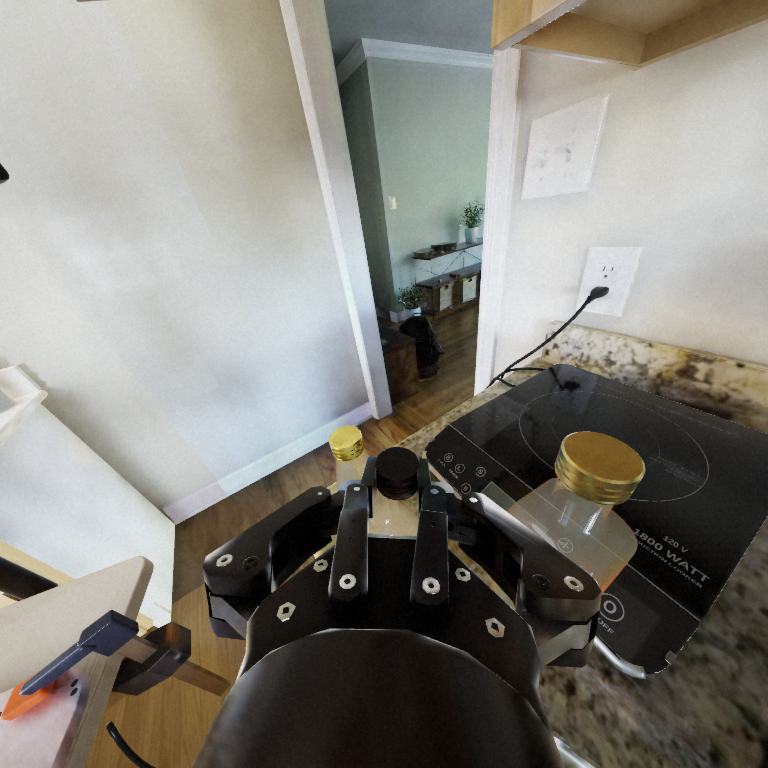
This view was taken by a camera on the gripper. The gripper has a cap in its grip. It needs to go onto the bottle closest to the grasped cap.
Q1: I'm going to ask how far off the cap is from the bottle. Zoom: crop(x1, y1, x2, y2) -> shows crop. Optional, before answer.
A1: crop(340, 420, 470, 550)
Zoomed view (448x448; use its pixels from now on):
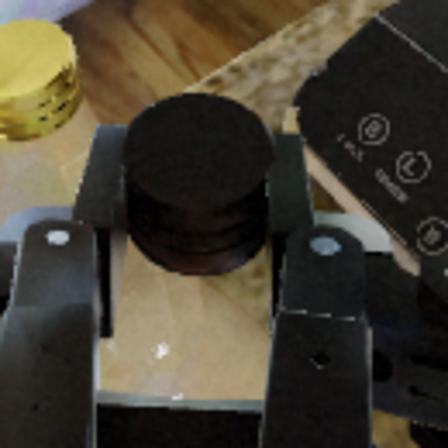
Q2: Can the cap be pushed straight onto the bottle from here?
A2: No. Swing the cap's tail end 6 degrees left, pivoting on its leading end. Shift the cap 14.9 mm left and 4.8 mm to the far side. Then guide it straight on.
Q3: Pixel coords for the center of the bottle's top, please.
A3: (139, 278)
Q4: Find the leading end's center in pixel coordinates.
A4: (198, 209)
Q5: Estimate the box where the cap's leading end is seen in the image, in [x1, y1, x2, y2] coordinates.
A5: [124, 150, 274, 277]
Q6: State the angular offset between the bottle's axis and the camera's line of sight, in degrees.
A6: 33 degrees
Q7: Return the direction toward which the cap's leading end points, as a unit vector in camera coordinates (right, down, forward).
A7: [0.04, 0.84, 0.53]
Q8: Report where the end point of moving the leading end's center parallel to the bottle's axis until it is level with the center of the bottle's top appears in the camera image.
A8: (211, 280)
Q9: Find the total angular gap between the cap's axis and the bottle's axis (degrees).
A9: 6 degrees
